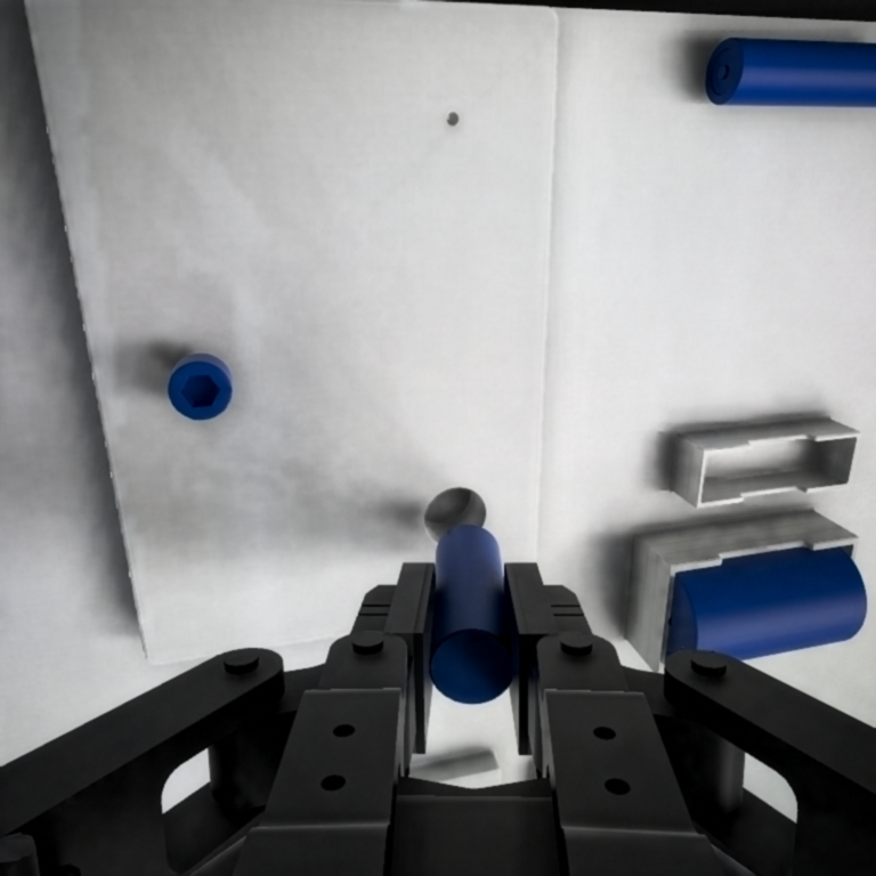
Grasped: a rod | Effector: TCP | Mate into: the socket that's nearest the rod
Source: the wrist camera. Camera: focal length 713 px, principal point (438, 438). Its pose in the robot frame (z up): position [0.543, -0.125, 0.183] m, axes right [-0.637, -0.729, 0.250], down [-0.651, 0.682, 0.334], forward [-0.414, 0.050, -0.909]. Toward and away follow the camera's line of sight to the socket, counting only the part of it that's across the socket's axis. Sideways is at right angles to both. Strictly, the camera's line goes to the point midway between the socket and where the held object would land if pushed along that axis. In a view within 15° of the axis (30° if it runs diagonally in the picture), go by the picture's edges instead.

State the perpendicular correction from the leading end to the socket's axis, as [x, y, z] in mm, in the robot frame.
[3.2, -2.9, 0.0]

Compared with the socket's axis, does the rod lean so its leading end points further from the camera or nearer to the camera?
further

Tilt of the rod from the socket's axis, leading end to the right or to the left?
right

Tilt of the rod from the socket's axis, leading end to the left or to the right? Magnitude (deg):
right, 12 degrees

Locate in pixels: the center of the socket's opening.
(455, 517)

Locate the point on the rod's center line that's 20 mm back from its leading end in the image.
(469, 592)

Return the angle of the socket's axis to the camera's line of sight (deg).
31 degrees

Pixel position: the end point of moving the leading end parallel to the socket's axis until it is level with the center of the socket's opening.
(454, 531)

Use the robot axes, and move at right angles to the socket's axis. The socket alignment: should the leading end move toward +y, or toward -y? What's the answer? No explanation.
-y

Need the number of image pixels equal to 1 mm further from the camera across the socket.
3.3

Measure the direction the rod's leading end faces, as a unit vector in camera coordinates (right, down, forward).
[0.03, -0.28, 0.96]

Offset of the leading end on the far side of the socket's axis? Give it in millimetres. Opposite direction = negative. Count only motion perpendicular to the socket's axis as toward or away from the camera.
3.7

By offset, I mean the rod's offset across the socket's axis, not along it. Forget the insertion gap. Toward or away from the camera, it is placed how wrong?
Too far away from the camera

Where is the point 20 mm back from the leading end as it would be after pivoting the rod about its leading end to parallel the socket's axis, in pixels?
(493, 596)

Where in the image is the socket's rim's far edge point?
(469, 540)

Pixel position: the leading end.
(467, 553)

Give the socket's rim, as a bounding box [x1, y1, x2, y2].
[424, 488, 485, 545]

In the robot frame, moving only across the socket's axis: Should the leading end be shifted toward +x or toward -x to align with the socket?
+x

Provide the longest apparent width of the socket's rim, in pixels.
64 px

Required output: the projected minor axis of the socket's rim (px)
55 px

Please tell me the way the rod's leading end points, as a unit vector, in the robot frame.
[-0.23, -0.16, -0.96]

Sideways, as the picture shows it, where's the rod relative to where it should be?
Too far left

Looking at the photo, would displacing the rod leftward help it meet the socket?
No
